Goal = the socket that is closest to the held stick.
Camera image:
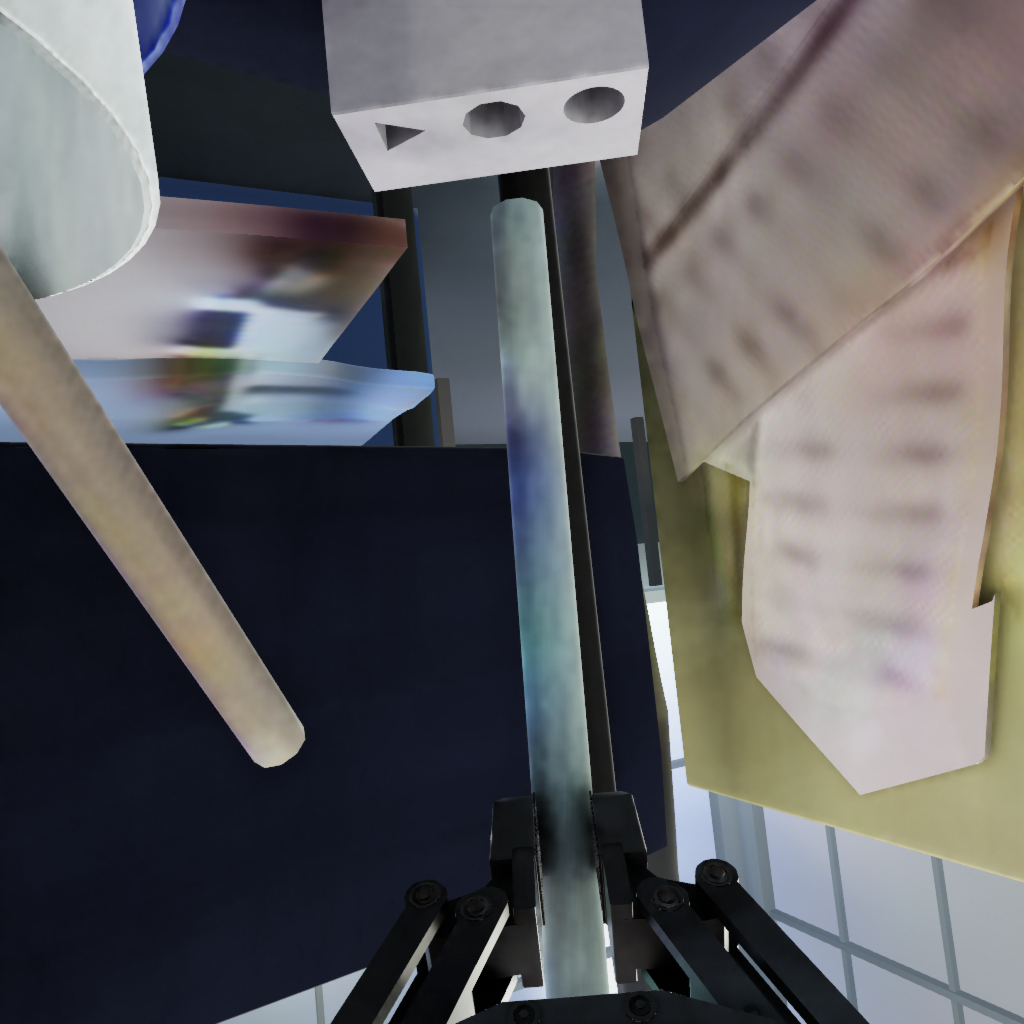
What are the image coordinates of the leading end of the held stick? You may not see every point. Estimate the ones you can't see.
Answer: [516, 212]
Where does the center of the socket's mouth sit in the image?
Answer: [493, 120]
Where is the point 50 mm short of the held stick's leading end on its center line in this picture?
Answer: [531, 408]
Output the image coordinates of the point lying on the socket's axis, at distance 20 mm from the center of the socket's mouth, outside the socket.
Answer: [502, 199]
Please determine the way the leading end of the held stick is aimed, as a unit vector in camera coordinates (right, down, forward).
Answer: [-0.07, -0.98, 0.18]
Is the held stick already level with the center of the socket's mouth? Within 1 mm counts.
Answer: no
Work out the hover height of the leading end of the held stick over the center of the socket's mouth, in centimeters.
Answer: 2.14 cm
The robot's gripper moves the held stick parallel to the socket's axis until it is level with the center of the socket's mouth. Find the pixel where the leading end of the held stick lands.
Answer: [507, 129]
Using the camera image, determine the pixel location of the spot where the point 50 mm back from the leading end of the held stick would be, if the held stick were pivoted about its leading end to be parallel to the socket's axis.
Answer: [537, 413]
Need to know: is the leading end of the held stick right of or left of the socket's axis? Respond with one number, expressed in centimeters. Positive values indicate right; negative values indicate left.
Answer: +0.32
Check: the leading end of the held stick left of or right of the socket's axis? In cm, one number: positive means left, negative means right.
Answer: -0.32
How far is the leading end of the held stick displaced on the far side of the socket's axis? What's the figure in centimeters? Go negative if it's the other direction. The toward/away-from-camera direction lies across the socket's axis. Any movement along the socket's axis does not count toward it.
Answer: +0.46
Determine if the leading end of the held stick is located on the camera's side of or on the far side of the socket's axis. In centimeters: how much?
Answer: far side, 0.46 cm
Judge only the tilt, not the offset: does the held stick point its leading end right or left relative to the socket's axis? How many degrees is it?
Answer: right, 1 degree
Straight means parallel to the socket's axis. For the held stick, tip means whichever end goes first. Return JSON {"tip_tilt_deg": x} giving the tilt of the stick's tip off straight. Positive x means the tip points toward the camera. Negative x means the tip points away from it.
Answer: {"tip_tilt_deg": -6}
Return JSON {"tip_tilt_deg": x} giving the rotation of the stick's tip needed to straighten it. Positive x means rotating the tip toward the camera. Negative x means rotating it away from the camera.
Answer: {"tip_tilt_deg": 6}
